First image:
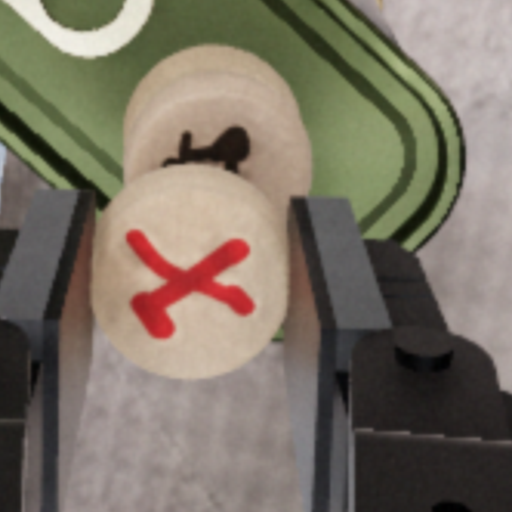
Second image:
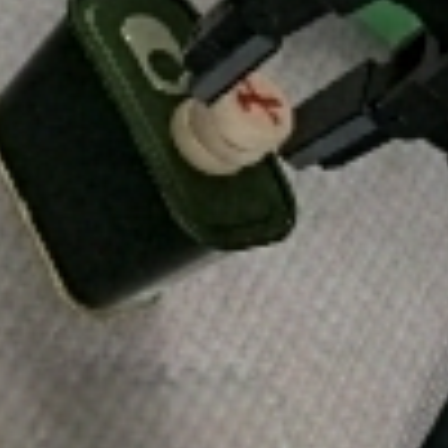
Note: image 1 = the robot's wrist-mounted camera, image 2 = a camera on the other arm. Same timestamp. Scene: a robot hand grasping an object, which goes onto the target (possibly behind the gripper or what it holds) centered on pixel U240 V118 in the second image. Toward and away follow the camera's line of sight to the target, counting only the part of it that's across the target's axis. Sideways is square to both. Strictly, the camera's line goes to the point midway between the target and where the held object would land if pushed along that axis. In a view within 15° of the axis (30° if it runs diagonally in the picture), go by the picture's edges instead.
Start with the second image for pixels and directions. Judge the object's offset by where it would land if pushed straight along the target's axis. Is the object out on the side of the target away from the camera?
No

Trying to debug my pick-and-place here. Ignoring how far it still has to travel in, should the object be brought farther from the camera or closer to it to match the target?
Farther

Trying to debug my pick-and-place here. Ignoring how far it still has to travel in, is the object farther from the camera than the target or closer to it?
Closer
